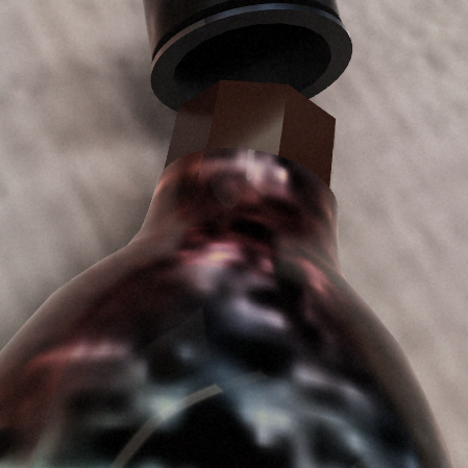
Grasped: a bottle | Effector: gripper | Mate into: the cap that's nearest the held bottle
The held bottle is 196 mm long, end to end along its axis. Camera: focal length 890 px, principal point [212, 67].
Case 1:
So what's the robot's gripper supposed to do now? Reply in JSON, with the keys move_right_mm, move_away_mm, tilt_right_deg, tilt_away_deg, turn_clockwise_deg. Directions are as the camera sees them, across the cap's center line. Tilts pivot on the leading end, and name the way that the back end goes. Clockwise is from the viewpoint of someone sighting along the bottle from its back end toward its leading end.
{"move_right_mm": 1.2, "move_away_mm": -5.3, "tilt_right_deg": 16, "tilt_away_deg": 13, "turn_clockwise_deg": 0}
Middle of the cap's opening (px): [252, 69]
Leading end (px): [257, 132]
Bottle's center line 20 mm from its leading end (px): [239, 246]
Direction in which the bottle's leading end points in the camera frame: [0.15, -0.74, 0.65]
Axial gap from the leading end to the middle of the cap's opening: 7.9 mm
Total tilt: 20°
